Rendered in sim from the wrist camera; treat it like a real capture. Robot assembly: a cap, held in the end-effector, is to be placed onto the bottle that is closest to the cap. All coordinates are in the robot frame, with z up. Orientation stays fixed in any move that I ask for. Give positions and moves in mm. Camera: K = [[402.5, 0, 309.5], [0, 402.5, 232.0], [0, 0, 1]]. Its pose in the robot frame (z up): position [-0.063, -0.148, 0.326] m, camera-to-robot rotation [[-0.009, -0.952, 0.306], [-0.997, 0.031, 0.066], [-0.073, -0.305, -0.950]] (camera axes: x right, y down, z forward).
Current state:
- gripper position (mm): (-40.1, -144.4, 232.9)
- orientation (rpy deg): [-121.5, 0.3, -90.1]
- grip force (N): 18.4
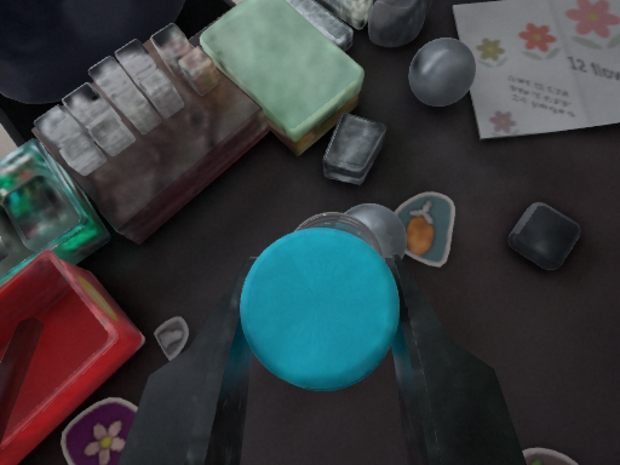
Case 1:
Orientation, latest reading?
[-121.5, 0.3, -90.1]

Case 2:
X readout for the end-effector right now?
-40.1
